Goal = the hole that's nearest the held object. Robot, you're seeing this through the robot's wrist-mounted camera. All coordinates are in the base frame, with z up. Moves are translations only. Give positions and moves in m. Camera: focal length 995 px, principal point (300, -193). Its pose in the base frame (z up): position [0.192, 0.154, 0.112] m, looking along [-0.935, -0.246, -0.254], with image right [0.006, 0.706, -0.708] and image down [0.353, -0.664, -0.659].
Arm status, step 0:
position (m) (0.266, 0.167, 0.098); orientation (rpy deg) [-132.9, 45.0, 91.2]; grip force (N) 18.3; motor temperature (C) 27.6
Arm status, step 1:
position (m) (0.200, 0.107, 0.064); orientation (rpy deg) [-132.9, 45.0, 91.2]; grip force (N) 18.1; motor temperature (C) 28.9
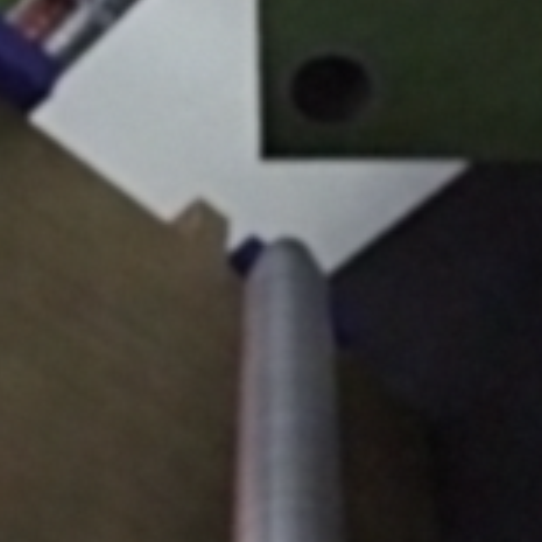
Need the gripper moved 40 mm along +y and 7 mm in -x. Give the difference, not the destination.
(-0.007, 0.040, 0.000)
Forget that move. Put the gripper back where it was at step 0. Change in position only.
(0.066, 0.060, 0.034)
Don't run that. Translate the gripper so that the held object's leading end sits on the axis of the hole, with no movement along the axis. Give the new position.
(0.200, 0.114, 0.064)
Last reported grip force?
18.1 N
